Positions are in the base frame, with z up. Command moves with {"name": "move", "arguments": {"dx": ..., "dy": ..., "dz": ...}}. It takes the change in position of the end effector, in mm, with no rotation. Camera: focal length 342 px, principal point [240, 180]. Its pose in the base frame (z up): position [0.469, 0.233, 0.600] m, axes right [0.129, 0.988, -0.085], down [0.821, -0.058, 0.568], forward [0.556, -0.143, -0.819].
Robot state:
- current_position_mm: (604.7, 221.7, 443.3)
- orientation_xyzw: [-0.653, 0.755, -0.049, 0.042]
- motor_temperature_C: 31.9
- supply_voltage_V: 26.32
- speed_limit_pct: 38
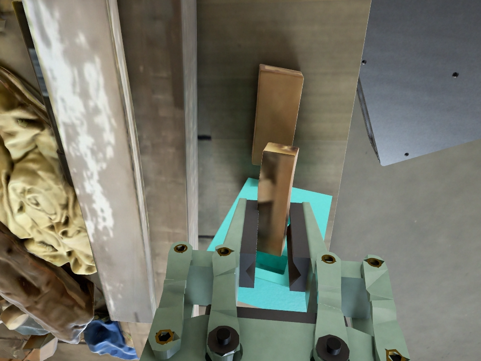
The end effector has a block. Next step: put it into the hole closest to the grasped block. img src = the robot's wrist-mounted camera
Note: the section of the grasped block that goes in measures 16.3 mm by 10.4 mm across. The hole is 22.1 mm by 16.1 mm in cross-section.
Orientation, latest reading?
[-0.653, 0.755, -0.049, 0.042]

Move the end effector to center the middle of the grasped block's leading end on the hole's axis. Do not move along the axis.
{"name": "move", "arguments": {"dx": 0.0, "dy": -0.1, "dz": 2.7}}
